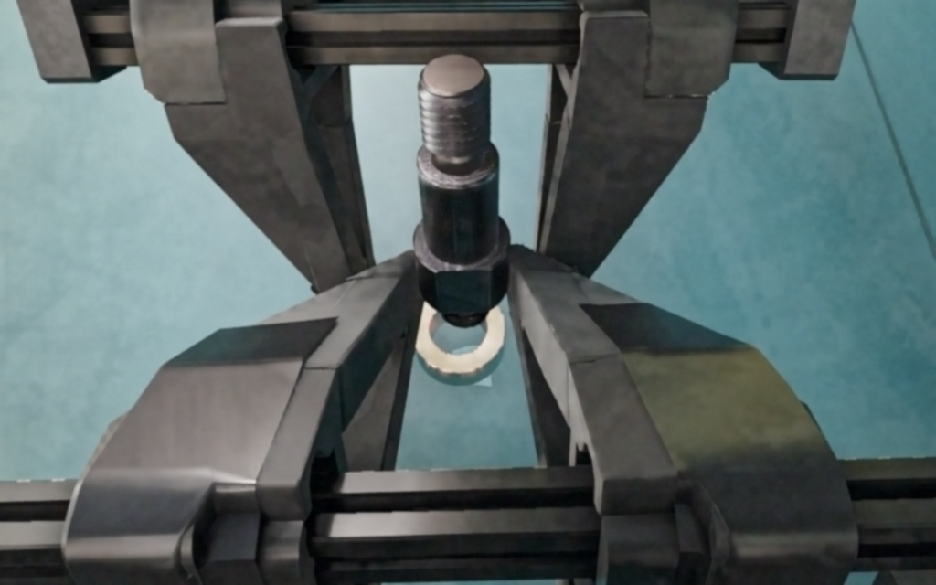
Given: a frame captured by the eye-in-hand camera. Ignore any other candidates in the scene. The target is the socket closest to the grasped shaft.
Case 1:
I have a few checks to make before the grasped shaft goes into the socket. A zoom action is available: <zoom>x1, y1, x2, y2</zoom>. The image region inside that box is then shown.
<zoom>360, 150, 640, 430</zoom>
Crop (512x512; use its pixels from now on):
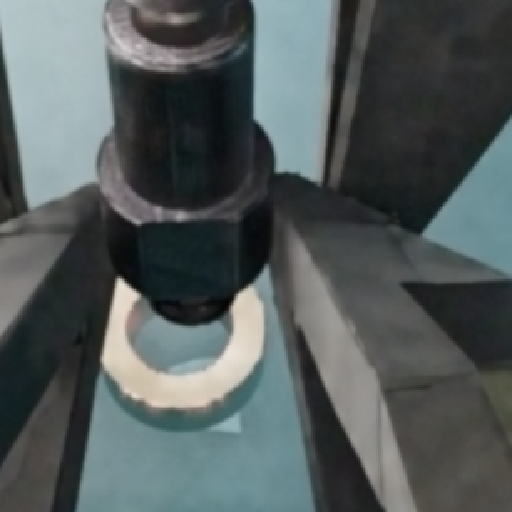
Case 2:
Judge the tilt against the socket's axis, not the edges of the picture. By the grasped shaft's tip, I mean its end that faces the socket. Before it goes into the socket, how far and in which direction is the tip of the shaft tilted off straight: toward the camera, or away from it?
8° toward the camera
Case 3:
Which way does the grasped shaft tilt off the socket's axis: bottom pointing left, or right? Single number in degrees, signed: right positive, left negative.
-1
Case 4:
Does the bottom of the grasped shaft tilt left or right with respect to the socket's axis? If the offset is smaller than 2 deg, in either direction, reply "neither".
neither
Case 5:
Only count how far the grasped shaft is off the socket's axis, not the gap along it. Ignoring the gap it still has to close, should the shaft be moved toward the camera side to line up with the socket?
No
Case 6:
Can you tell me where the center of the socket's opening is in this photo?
(179, 326)
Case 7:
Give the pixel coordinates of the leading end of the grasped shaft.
(190, 293)
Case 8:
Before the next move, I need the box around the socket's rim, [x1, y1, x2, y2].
[126, 278, 232, 375]
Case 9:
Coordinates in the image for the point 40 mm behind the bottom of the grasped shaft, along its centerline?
(179, 74)
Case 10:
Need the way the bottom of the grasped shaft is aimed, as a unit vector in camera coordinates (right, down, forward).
[0.02, 0.58, 0.81]
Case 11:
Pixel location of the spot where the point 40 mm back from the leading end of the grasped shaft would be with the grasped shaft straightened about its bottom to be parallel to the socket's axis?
(175, 119)
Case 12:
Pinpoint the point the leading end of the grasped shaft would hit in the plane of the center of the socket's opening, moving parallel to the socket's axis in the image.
(196, 360)
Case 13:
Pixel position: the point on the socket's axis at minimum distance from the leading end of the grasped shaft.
(171, 257)
